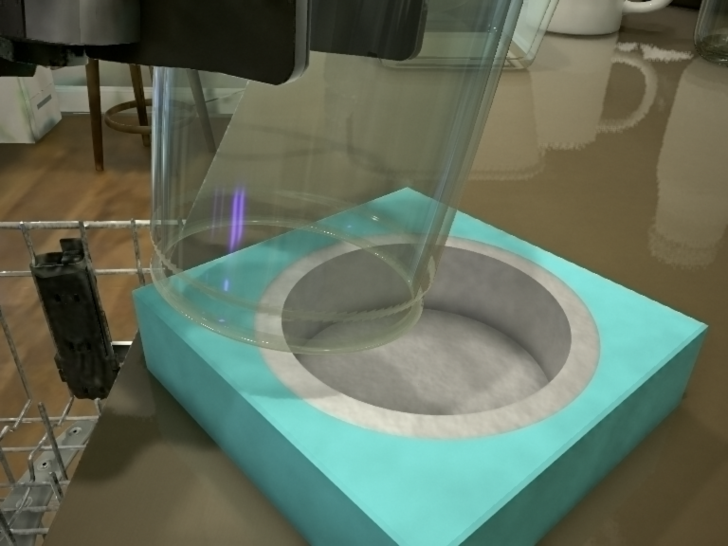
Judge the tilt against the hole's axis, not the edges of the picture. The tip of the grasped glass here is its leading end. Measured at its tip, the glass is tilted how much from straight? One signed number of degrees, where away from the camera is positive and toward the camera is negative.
-5.6°
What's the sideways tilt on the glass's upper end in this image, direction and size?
Right, 10.5°
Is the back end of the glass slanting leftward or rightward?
It slants rightward.
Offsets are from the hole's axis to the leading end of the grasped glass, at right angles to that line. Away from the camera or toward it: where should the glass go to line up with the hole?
Away from it
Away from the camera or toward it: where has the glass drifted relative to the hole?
Toward it
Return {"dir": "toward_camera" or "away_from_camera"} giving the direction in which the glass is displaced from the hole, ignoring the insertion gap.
{"dir": "toward_camera"}
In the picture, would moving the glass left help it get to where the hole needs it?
No
